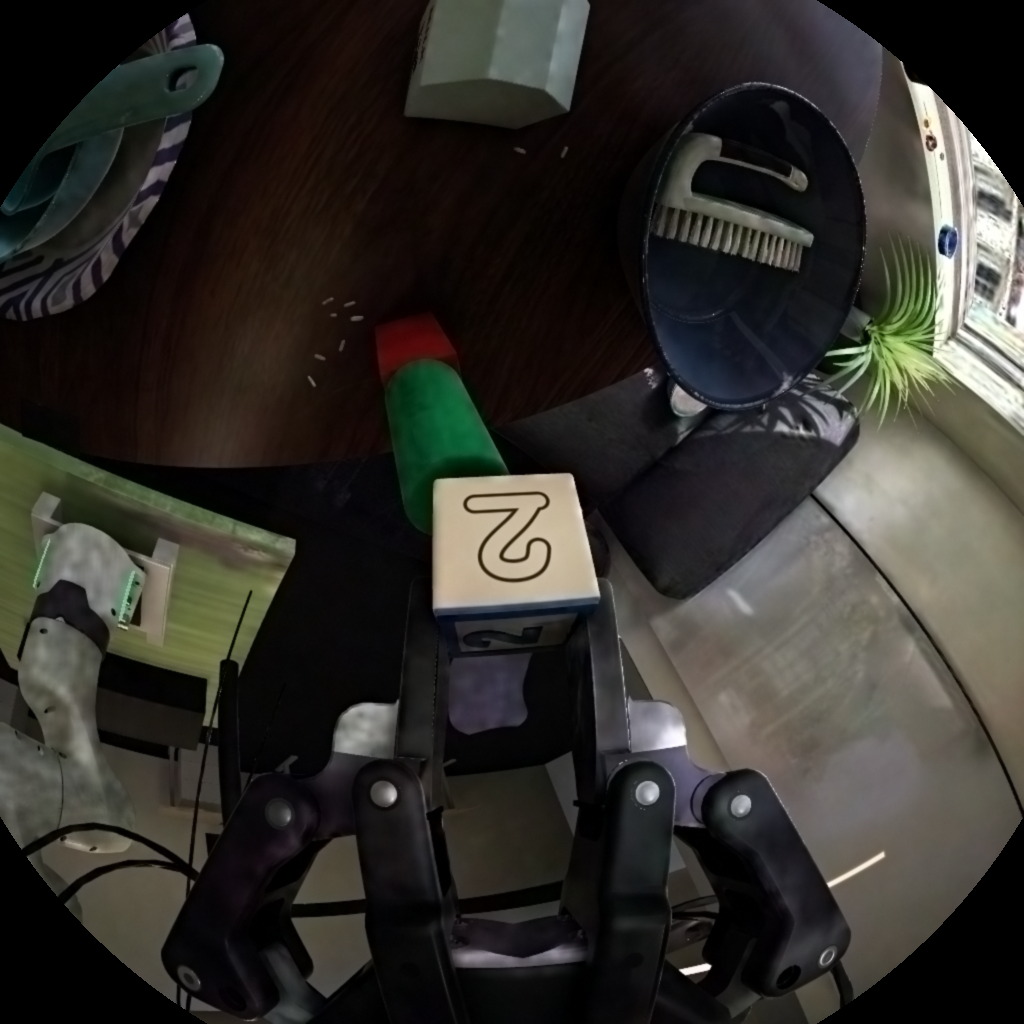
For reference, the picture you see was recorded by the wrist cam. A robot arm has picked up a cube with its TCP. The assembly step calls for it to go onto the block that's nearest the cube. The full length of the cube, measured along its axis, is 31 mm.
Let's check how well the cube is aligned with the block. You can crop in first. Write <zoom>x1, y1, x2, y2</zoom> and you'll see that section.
<zoom>300, 350, 600, 650</zoom>
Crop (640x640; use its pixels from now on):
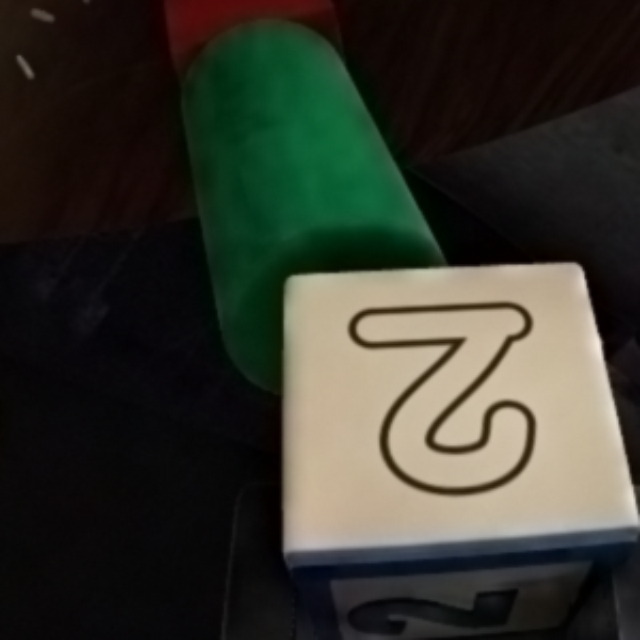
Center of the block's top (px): x=342, y=320
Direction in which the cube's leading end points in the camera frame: [-0.10, -0.82, 0.57]
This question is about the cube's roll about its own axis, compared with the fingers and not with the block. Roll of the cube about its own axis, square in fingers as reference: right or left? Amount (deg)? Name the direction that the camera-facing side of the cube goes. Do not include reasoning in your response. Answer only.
Left, 1°
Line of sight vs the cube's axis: 55°
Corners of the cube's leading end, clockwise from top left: x=283, y=271, x=582, y=258, x=543, y=410, x=309, y=423
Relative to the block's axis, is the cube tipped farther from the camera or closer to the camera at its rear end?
Farther
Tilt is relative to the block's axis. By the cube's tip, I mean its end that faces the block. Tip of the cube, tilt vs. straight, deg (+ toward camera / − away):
8°
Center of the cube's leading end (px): x=430, y=350
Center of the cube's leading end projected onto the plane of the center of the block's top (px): x=408, y=302
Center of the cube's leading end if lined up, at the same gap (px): x=360, y=370
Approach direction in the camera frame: [-0.32, -0.66, 0.68]
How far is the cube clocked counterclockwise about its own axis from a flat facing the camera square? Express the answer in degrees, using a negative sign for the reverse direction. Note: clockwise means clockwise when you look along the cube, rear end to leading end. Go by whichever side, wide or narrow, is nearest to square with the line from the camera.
-5
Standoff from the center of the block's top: 9 mm
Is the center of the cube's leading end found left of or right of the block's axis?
Right
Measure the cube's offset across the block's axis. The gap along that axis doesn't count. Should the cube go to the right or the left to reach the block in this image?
The left
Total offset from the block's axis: 8 mm
